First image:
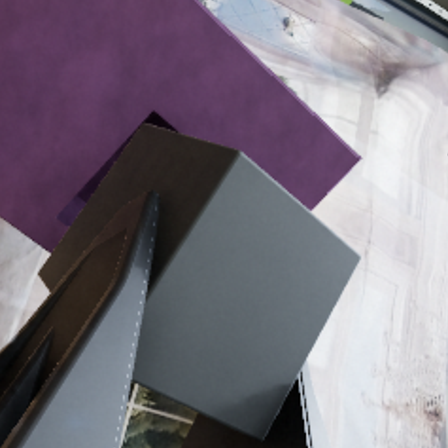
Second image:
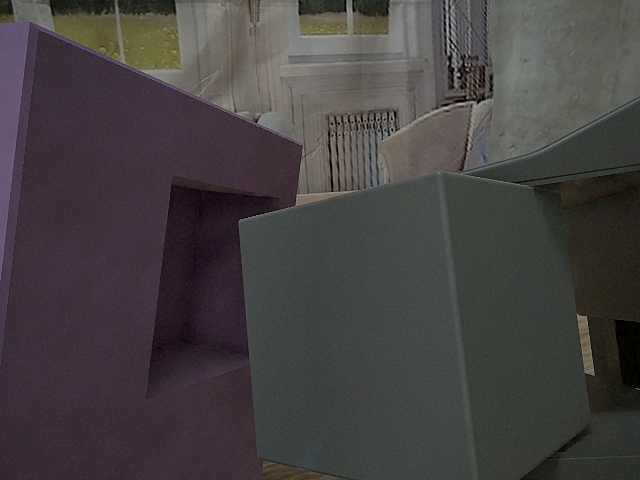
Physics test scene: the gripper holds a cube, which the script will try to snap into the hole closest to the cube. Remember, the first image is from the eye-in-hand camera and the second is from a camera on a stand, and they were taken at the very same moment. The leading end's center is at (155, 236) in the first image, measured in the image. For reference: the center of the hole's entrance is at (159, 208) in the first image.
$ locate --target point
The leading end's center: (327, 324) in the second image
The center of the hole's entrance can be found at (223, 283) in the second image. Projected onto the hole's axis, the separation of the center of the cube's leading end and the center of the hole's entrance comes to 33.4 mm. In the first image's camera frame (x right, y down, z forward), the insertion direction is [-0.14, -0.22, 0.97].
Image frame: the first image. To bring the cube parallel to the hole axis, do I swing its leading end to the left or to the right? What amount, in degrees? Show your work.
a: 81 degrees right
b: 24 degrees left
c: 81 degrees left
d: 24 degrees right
Leading end at (155, 236)
50 mm back along its center line: (247, 300)
If it were straight, that would be at (162, 336)
The difference has a component of 88.5 px to the right
At about 4.37 px/mm, that's 88.5 / 4.37 = 20.3 mm
Its back end leans asin(20.3 / 50) = 24° that way, so its leading end points to the left
Answer: d
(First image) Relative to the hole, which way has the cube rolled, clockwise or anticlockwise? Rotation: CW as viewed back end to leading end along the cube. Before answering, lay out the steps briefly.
Across its leading end, its midline runs from (106, 311) to (200, 167)
Matched to the hole, that would run from (104, 310) to (202, 168)
So it's rolled about 2° anticlockwise
Answer: Anticlockwise
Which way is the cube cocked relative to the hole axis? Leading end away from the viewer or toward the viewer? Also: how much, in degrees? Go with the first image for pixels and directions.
4 degrees away
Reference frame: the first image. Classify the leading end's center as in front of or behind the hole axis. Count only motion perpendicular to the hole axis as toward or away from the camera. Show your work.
The first image: leading end at (155, 236), hole at (159, 208)
The second image: leading end at (327, 324), hole at (223, 283)
Let g be the gap along the axis, d the offset away from the first image's camera, and s the offset to the right in the first image
s ≈ -2.1 mm
In the first image it looks 8.4 mm out along the axis: 0.39 g + 0.92 d + 0.01 s = 8.4
In the second image it looks 27.4 mm out along the axis: 0.84 g + 0.31 d - 0.45 s = 27.4
Solving: g = 33.3 mm, d = -5.0 mm
Answer: In front
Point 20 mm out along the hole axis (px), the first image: (161, 231)
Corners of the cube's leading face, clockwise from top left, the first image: (142, 121), (250, 207), (166, 344), (35, 273)
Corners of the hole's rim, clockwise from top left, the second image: (172, 175), (280, 198), (259, 360), (145, 400)
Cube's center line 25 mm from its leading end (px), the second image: (409, 321)
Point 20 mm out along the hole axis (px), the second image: (286, 295)
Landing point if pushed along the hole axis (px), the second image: (217, 301)
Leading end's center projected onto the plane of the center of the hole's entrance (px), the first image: (152, 197)
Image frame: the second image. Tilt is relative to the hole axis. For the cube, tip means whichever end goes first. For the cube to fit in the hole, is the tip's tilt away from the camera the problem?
Yes
